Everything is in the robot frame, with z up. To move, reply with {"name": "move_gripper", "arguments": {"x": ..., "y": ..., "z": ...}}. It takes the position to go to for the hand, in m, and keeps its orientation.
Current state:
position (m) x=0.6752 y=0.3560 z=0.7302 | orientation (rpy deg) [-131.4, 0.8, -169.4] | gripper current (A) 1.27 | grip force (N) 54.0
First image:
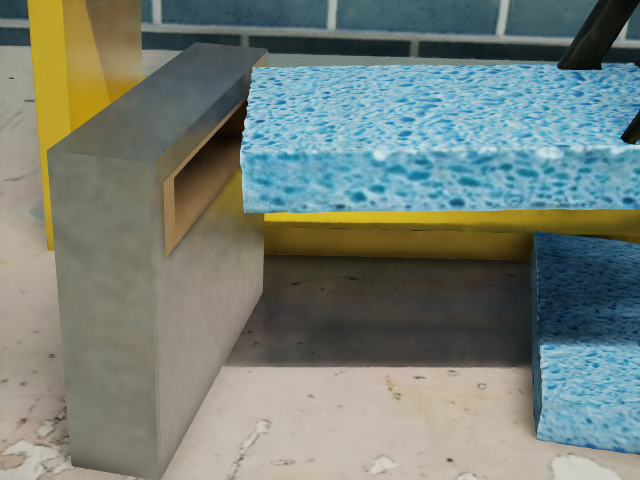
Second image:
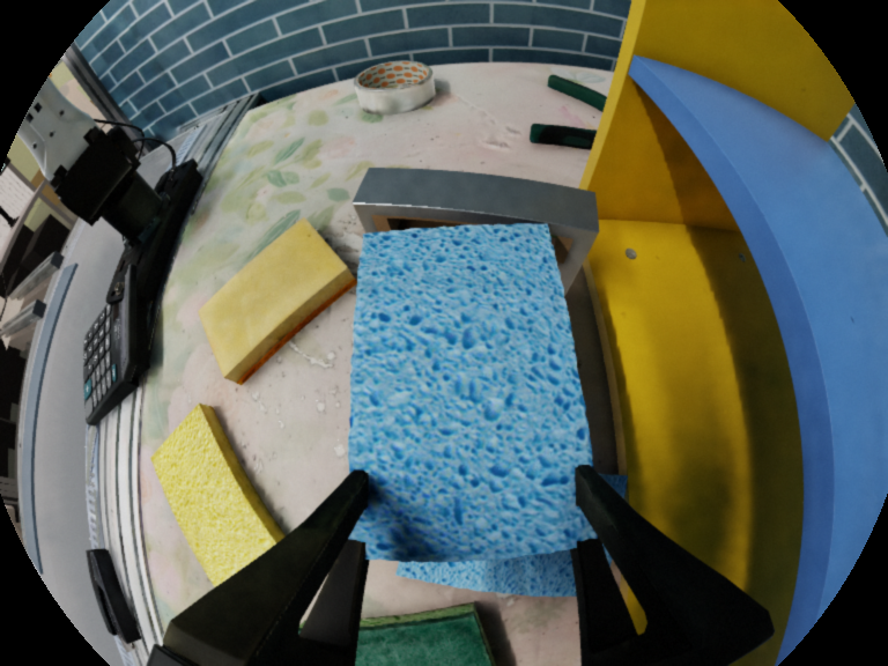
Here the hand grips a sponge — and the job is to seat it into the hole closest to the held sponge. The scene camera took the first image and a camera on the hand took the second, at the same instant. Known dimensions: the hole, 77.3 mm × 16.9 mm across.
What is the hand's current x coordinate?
0.6752 m

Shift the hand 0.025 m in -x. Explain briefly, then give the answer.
Now at x=0.6752 y=0.3560 z=0.7302
Move by x=-0.0250 y=0.0000 z=0.0000
x: 0.6752 - 0.0250 = 0.6502
y: 0.3560 + 0.0000 = 0.3560
z: 0.7302 + 0.0000 = 0.7302
So: {"name": "move_gripper", "arguments": {"x": 0.6502, "y": 0.3560, "z": 0.7302}}
